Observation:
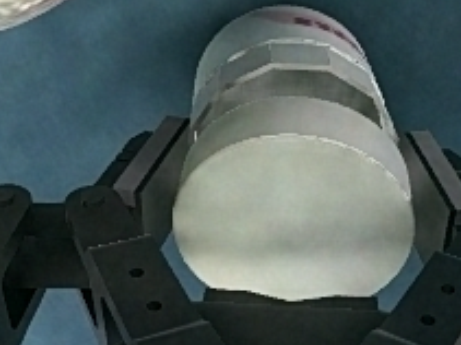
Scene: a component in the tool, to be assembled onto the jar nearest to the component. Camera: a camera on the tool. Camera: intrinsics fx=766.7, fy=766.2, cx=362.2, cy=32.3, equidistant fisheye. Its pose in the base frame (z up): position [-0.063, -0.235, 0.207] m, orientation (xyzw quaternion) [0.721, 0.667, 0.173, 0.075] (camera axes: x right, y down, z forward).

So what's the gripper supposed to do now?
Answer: Swing the component's rear end 7° right and 7° towards the camera, pivoting on its leading end. Move the component 0.6 mm right and 4.3 mm towards the camera. Then guide it straight on.
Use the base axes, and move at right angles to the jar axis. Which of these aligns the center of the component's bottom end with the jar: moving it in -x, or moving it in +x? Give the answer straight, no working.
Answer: -x
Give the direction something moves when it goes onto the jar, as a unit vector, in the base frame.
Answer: [0.00, 0.00, -1.00]
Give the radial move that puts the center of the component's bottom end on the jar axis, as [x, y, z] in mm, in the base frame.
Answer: [-4.4, 0.4, 0.0]
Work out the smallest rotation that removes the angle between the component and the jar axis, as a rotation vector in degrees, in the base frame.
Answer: [-7, -7, 0]
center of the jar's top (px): x=293, y=160
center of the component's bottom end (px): x=295, y=190
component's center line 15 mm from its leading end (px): x=293, y=233
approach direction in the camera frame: [-0.15, -0.34, 0.93]
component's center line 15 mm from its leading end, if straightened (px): x=300, y=225
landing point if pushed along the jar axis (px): x=293, y=176
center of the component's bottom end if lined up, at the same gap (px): x=295, y=174
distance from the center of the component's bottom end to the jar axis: 4.4 mm
